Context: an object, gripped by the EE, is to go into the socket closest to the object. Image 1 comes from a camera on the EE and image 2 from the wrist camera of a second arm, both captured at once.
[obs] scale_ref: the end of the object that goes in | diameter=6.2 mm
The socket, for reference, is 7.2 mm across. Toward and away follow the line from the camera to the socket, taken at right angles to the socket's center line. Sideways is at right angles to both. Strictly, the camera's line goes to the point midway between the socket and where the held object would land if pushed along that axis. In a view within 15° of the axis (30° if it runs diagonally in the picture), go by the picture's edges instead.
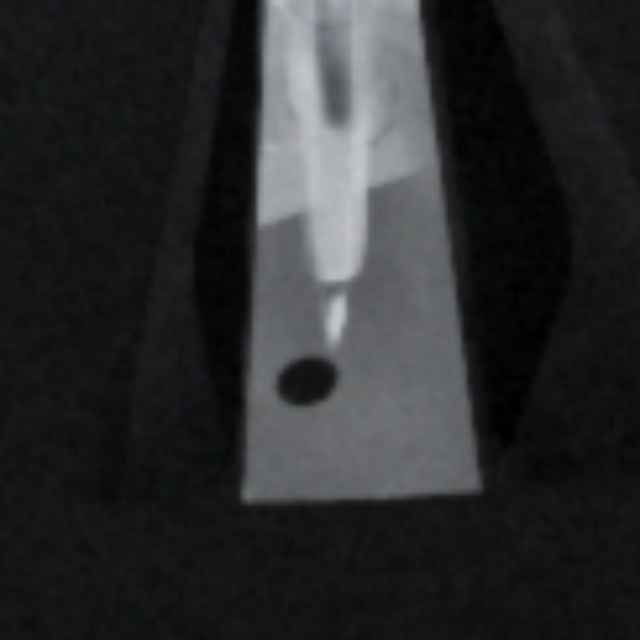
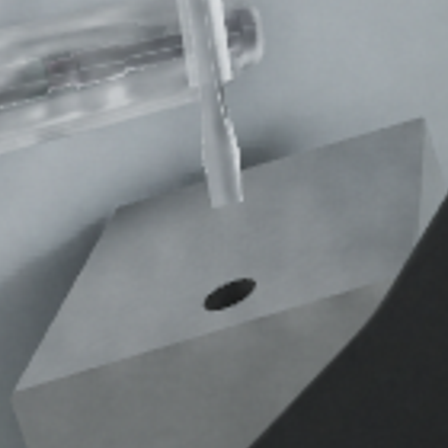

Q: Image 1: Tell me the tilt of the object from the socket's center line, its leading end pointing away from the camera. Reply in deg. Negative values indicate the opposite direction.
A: 11

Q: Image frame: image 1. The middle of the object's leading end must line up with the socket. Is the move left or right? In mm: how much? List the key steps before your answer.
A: Leading end at (332, 337), socket at (306, 381)
Gap along the axis ≈ 9.7 mm
Pushed straight in, it lands at (363, 374)
Its miss has a component of 47.8 px right
Scale that way ≈ 8.8 px/mm
Offset = 47.8 / 8.8 = 5.4 mm
=> left, 5.4 mm

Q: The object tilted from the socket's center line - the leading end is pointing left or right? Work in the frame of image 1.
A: left

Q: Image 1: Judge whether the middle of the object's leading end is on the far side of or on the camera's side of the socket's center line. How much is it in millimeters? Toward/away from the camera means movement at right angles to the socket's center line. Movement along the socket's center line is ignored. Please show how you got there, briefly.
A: Image 1: leading end at (332, 337), socket at (306, 381)
Image 2: leading end at (227, 204), socket at (229, 294)
Let g be the gap along the axis, d the offset away from image 1's camera, and s the offset to the right in image 1
s ≈ 5.4 mm
In image 1 it looks 2.7 mm out along the axis: 0.59 g + 0.81 d - 0.02 s = 2.7
In image 2 it looks 11.2 mm out along the axis: 0.91 g - 0.01 d + 0.41 s = 11.2
Solving: g = 9.8 mm, d = -3.7 mm
=> camera's side, 3.7 mm
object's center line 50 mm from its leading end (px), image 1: (333, 58)
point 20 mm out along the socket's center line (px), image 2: (185, 159)
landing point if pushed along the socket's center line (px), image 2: (248, 267)

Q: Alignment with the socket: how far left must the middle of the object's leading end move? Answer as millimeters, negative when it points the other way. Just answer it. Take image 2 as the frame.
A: 3.4
